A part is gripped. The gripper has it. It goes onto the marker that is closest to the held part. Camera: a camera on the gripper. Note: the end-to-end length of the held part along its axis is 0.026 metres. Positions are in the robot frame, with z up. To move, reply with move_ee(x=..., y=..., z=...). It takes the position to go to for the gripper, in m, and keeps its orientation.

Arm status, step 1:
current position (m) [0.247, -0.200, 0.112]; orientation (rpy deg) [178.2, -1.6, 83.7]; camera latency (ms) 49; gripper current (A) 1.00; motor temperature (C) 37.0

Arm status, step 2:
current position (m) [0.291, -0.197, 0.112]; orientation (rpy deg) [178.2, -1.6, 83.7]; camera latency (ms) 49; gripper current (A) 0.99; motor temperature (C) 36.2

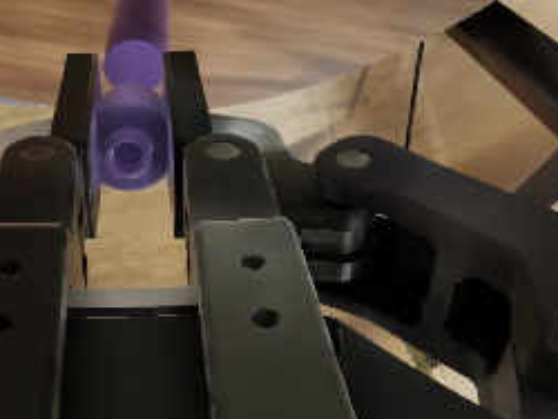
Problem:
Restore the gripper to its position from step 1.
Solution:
move_ee(x=0.247, y=-0.200, z=0.112)
